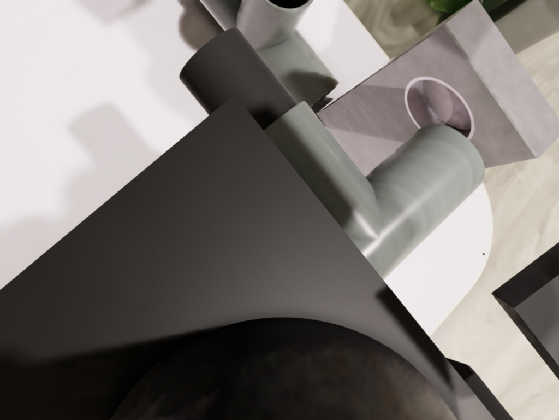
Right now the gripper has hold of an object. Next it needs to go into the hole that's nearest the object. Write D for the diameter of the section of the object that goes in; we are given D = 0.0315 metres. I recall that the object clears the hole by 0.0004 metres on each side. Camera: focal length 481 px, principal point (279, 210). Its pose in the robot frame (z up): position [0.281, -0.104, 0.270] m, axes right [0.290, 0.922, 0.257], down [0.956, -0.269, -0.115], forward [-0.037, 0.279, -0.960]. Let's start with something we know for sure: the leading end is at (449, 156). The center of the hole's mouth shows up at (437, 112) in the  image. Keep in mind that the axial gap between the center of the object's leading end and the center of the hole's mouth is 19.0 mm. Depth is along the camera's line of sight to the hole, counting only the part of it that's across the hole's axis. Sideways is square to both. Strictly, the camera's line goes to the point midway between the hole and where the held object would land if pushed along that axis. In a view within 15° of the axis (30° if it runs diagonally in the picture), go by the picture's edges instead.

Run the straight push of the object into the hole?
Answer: No. Move the object 16.2 mm up in the image and 12.0 mm away from the camera. Then push it straight in.

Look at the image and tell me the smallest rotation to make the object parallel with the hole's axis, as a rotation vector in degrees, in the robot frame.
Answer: [0, 0, 1]

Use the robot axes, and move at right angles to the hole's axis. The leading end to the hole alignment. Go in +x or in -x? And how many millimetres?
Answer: -x, 12.2 mm

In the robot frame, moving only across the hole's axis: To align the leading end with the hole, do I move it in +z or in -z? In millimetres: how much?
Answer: -z, 15.0 mm

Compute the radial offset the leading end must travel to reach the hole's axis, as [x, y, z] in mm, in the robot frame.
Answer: [-12.2, -5.5, -15.0]

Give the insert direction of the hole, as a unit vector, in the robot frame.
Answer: [-0.41, 0.91, 0.00]

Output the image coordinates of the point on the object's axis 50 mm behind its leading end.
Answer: (361, 239)

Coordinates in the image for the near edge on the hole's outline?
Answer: (455, 93)

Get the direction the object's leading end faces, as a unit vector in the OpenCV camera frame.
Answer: [0.73, -0.63, 0.26]

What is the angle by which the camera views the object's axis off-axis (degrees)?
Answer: 56.2 degrees

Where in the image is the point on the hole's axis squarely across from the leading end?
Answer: (408, 139)

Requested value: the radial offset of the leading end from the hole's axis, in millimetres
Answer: 20.1 mm
